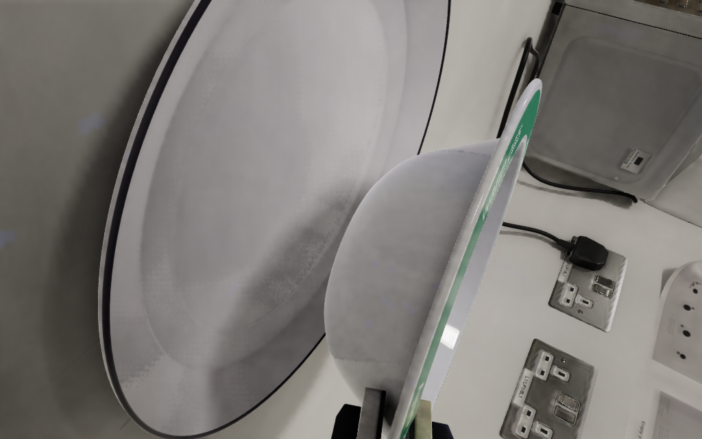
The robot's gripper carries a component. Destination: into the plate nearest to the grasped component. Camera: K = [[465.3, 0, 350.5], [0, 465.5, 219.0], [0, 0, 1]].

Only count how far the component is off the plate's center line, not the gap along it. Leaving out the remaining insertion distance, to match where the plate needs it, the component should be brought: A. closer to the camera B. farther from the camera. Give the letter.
A

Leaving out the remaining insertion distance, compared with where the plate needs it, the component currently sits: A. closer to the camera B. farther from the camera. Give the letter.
B

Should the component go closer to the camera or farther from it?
Closer

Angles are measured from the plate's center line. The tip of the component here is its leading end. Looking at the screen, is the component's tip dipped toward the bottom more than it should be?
Yes

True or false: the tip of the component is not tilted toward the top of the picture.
True

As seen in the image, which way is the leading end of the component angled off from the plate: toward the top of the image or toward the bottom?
bottom

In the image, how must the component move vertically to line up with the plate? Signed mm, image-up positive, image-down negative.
+19.8 mm
